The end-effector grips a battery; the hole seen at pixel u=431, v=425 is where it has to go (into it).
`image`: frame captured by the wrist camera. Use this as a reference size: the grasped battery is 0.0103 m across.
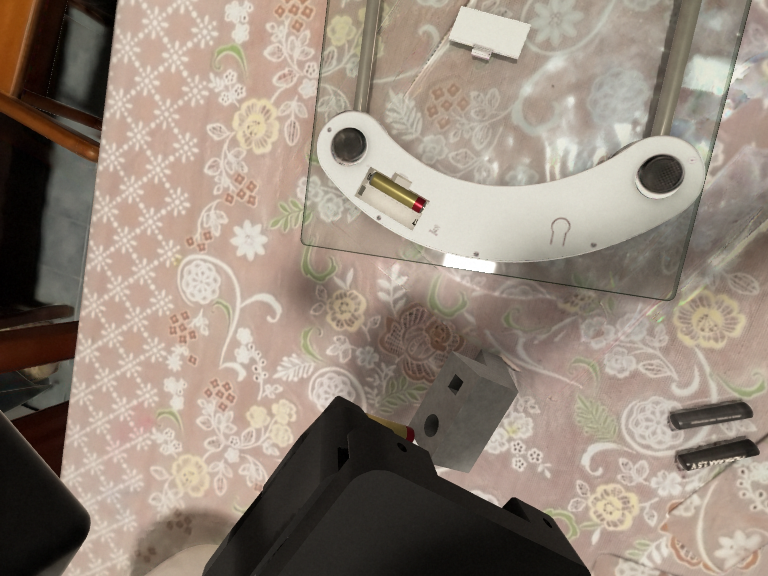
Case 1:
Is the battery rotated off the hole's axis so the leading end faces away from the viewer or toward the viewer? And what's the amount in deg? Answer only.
8° away
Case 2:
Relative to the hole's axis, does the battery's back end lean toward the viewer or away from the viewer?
Toward
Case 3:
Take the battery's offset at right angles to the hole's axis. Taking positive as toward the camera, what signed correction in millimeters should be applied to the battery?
+5.6 mm
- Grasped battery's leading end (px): (410, 437)
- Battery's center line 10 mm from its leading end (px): (397, 433)
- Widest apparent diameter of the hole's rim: 24 px
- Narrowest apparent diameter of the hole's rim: 14 px
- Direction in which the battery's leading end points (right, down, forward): [0.73, 0.43, 0.53]
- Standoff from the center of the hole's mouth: 8.3 mm
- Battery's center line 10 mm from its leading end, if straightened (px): (396, 433)
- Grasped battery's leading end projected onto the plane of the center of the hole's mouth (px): (421, 440)
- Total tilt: 8°
